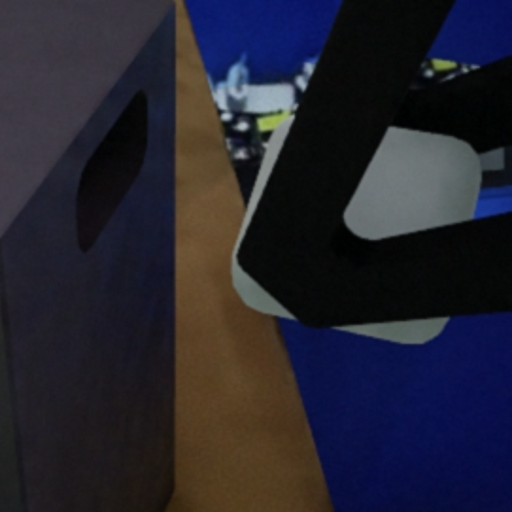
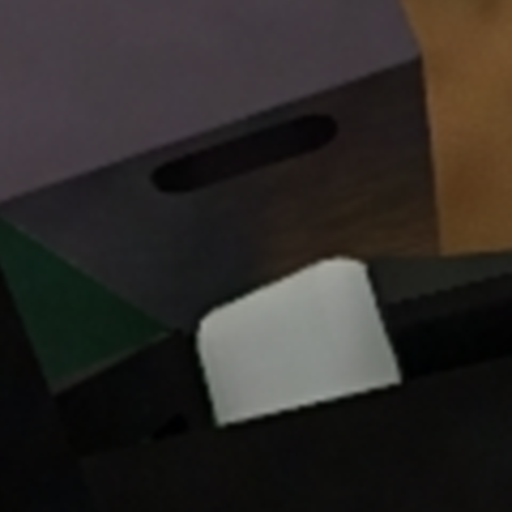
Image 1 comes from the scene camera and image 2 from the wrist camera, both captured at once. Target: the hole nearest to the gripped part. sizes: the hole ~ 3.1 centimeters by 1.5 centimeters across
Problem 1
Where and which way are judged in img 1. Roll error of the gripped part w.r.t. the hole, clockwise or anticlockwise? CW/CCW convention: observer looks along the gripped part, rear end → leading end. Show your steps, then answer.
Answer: Across its leading end, its midline runs from [226, 283] to [275, 131]
Matched to the hole, that would run from [225, 257] to [274, 158]
So it's rolled about 25° anticlockwise
=> Anticlockwise
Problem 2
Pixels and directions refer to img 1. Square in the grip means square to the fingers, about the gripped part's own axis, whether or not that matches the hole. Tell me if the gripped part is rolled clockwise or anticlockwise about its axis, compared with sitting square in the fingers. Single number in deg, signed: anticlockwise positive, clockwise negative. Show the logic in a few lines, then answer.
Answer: Across its leading end, its midline runs from [226, 283] to [275, 131]
Square in the fingers, that would run from [225, 258] to [274, 157]
So it's rolled about 23° anticlockwise
=> 23
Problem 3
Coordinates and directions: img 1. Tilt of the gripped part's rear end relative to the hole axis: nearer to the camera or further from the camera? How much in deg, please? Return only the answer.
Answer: Further, 1 degree
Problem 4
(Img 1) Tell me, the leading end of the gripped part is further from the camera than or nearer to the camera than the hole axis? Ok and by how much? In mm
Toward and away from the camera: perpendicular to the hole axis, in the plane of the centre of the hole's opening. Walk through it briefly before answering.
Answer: Img 1: leading end at [251, 205], hole at [114, 168]
Img 2: leading end at [279, 285], hole at [244, 155]
Let g be the gap along the axis, d the offset away from img 1's camera, and s the offset downward in img 1
s ≈ 1.9 mm
In img 1 it looks 20.5 mm out along the axis: 0.95 g + 0.31 d = 20.5
In img 2 it looks -0.6 mm across the axis (right is positive): 0.88 d - 0.48 s = -0.6
Solving: g = 21.5 mm, d = 0.4 mm
=> Further, 0.4 mm
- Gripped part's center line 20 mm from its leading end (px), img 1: [391, 231]
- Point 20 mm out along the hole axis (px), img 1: [243, 190]
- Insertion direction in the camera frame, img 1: [-0.92, -0.18, 0.36]
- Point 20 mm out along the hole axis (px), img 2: [279, 272]
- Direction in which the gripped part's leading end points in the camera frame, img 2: [-0.24, -0.86, 0.45]
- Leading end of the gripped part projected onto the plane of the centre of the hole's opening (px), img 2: [241, 160]
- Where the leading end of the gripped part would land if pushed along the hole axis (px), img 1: [112, 181]
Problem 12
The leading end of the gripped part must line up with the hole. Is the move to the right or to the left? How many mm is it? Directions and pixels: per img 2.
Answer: Right, 0.6 mm
